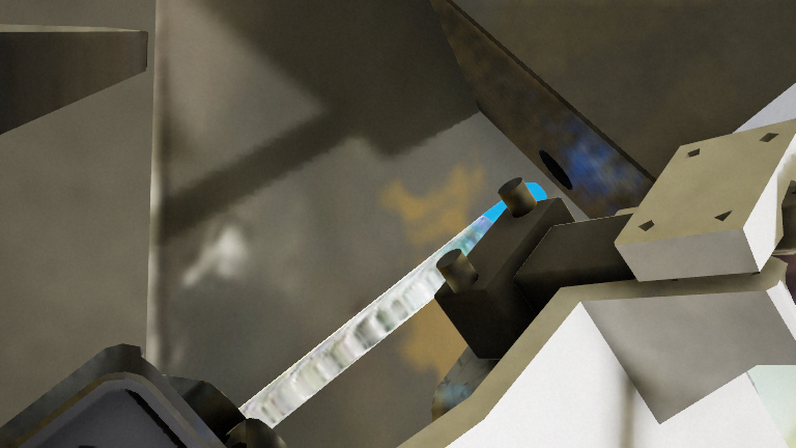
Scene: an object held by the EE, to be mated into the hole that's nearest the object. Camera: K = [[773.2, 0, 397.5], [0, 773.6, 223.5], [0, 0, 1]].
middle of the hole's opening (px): (555, 169)
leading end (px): (539, 190)
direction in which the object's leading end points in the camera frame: [0.78, -0.61, 0.14]
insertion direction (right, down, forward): [0.78, -0.62, 0.01]
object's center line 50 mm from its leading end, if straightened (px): (377, 319)
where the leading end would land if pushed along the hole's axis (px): (561, 173)
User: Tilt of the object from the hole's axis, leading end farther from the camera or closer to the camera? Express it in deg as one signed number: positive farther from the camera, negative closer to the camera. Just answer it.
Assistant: 8
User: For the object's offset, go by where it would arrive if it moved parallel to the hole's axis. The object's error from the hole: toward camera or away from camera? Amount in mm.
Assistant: Toward camera, 2.7 mm.
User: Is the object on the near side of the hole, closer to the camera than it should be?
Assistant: Yes
